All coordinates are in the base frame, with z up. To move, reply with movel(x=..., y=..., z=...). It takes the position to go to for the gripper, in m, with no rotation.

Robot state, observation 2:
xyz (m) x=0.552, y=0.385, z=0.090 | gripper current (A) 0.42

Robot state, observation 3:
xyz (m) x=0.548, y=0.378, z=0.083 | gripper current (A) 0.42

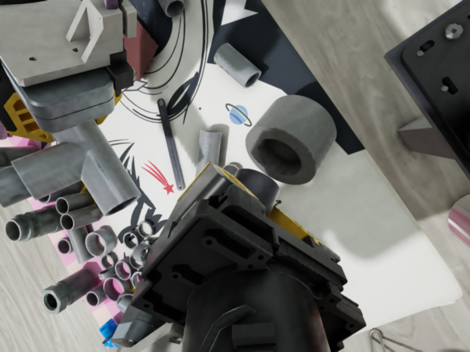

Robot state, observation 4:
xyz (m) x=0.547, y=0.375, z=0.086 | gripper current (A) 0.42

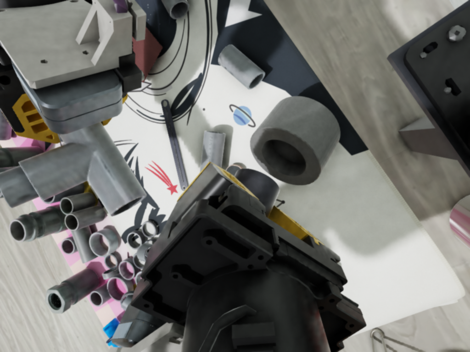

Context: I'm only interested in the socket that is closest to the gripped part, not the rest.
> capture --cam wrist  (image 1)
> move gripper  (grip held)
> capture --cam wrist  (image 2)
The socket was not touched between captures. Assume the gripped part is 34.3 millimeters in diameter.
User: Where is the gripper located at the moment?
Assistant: x=0.547, y=0.375, z=0.086
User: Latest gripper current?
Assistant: 0.42 A
